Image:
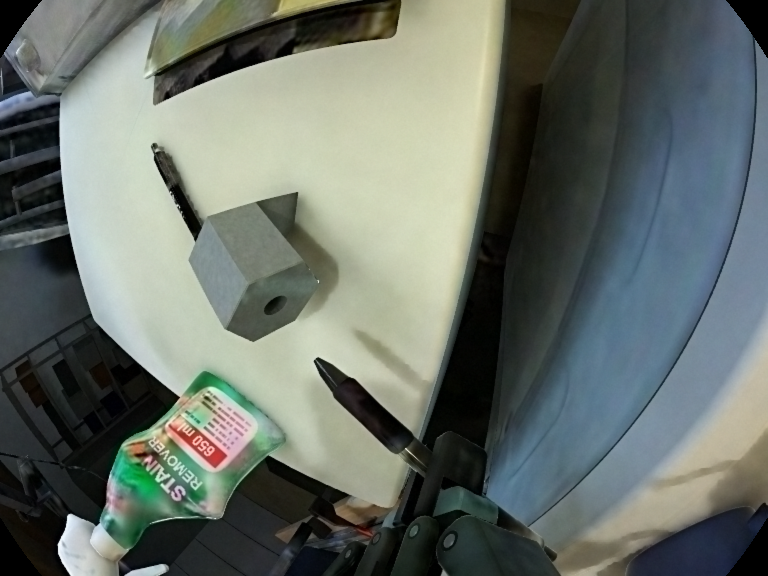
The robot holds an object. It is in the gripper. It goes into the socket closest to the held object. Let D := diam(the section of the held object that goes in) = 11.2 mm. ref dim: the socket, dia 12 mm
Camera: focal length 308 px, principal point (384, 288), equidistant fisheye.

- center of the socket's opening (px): (275, 305)
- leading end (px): (315, 359)
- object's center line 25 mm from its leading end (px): (360, 404)
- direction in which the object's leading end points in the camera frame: [-0.72, -0.66, 0.23]
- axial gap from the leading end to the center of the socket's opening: 30.2 mm
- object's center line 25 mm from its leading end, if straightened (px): (356, 407)
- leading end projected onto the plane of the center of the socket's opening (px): (275, 305)
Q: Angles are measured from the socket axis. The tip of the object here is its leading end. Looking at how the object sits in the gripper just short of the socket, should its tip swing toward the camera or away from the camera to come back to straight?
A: Its tip should swing 4° away from the camera.
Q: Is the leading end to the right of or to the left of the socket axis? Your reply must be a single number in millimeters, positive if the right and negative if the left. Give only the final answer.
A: -0.1
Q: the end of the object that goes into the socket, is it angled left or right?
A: left
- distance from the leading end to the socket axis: 0.1 mm
